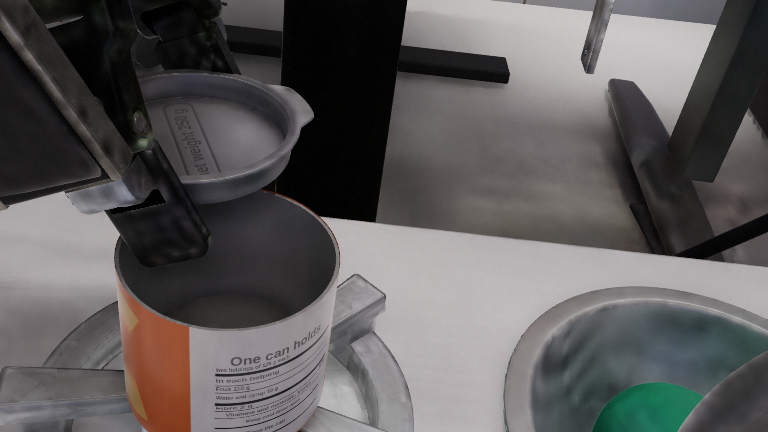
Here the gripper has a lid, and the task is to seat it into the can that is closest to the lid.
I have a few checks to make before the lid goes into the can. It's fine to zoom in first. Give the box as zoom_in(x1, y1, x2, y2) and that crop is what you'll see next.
zoom_in(40, 10, 450, 420)
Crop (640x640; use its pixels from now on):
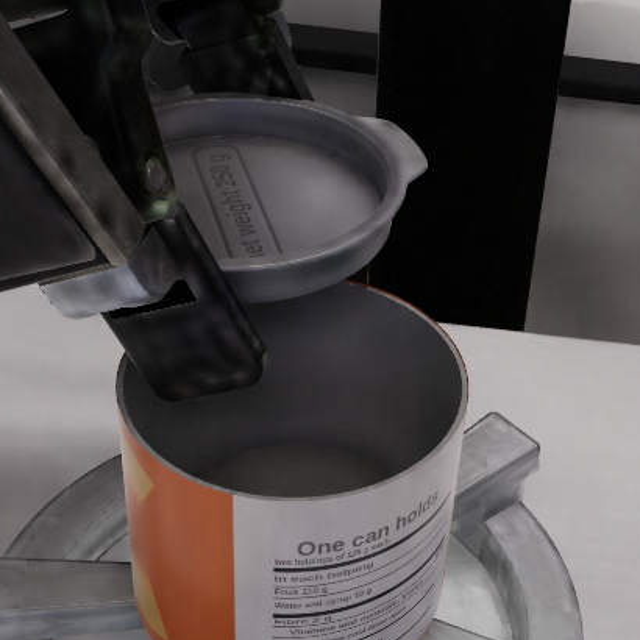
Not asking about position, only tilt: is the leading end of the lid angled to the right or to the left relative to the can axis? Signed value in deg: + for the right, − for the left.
2
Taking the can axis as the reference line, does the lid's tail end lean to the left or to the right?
Left
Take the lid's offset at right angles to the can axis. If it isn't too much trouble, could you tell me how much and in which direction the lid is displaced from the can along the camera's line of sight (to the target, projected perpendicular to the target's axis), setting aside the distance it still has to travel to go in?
33 mm away from the camera
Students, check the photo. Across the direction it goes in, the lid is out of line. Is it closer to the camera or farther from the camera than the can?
Farther
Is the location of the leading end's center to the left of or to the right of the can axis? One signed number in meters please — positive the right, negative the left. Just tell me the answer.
-0.011
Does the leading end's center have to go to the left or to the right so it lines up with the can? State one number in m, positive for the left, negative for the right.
-0.011
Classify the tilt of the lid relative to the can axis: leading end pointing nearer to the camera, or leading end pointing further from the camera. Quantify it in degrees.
Nearer, 1°
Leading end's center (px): (238, 212)
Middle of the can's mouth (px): (297, 377)
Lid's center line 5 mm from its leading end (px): (237, 191)
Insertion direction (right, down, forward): [-0.13, 0.78, 0.61]
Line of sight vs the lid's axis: 57°
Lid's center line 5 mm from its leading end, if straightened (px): (237, 191)
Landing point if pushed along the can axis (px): (239, 271)
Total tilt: 2°
